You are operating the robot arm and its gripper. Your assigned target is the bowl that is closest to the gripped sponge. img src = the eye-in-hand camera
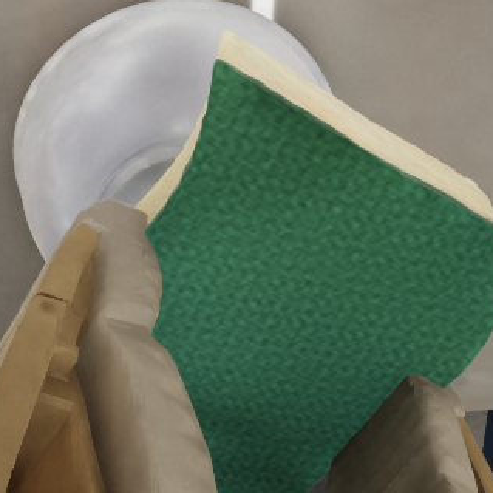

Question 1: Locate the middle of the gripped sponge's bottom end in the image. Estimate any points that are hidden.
[243, 285]
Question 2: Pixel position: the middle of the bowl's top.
[190, 239]
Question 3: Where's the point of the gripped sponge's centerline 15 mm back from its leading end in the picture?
[241, 326]
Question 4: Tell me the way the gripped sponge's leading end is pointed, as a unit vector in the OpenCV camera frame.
[0.00, -0.33, 0.94]
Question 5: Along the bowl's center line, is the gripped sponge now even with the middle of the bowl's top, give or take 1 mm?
no
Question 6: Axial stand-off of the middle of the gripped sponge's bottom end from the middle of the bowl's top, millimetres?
31.3 mm
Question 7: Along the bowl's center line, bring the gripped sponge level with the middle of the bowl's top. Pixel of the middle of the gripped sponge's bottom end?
[231, 228]
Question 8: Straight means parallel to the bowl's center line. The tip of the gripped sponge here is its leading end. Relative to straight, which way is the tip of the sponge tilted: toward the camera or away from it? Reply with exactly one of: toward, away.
toward
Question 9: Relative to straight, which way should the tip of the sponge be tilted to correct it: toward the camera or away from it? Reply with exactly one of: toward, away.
away
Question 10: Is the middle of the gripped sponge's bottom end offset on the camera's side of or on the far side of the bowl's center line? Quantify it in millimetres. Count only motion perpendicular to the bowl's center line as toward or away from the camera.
1.2 mm to the camera's side
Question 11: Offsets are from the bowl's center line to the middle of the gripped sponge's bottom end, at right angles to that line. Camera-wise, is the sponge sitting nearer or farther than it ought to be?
nearer
